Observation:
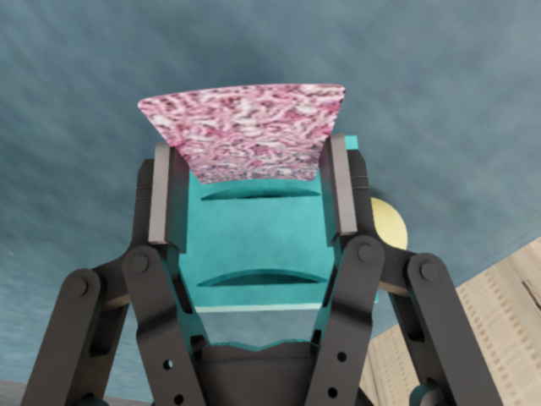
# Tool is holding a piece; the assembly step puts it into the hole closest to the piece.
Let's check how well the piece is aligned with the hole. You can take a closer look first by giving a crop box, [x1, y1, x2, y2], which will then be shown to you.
[60, 0, 380, 320]
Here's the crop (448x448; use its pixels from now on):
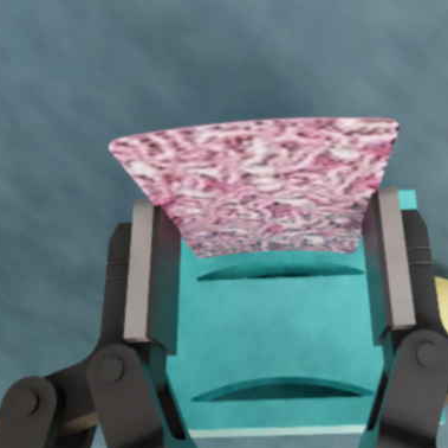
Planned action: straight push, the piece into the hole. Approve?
No. Swing the piece's back end 9 degrees away from the camera, pivoting on its leading end. Shift the piece 4.7 mm toward the camera. Then push it straight in.
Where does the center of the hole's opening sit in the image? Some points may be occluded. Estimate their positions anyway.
(280, 268)
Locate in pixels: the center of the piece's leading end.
(276, 253)
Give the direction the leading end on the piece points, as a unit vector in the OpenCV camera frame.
[0.02, 0.21, 0.98]
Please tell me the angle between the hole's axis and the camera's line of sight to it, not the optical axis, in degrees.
23
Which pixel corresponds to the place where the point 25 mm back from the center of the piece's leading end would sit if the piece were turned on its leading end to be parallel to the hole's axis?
(272, 219)
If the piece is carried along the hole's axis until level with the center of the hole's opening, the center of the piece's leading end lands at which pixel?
(277, 256)
